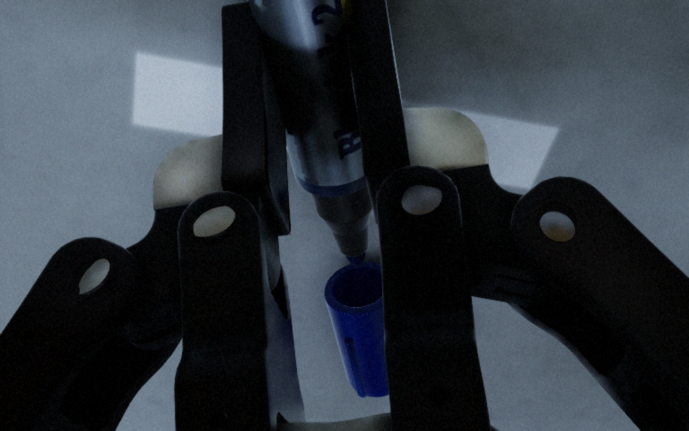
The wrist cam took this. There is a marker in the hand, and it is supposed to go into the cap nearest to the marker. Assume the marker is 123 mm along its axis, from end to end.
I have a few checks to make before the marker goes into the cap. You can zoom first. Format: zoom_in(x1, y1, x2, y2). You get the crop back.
zoom_in(260, 170, 480, 390)
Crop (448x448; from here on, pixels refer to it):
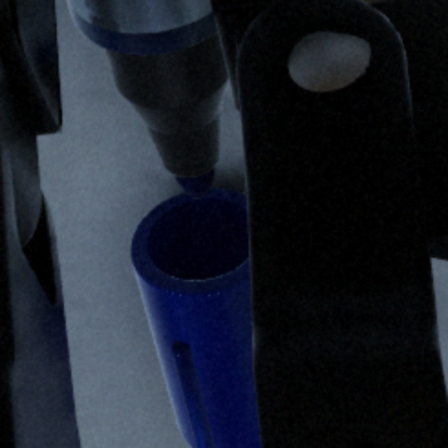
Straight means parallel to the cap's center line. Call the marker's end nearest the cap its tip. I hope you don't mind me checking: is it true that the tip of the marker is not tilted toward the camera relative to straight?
Yes
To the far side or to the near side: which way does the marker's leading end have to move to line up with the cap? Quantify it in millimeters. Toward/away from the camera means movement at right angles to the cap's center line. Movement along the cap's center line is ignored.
2.4 mm to the far side
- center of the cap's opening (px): (202, 238)
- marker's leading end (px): (199, 195)
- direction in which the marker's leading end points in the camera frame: [0.15, 0.70, 0.70]
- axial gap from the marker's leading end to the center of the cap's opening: 9.2 mm
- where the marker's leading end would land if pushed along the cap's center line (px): (211, 250)
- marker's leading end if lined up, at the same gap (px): (190, 183)
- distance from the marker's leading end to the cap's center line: 2.4 mm
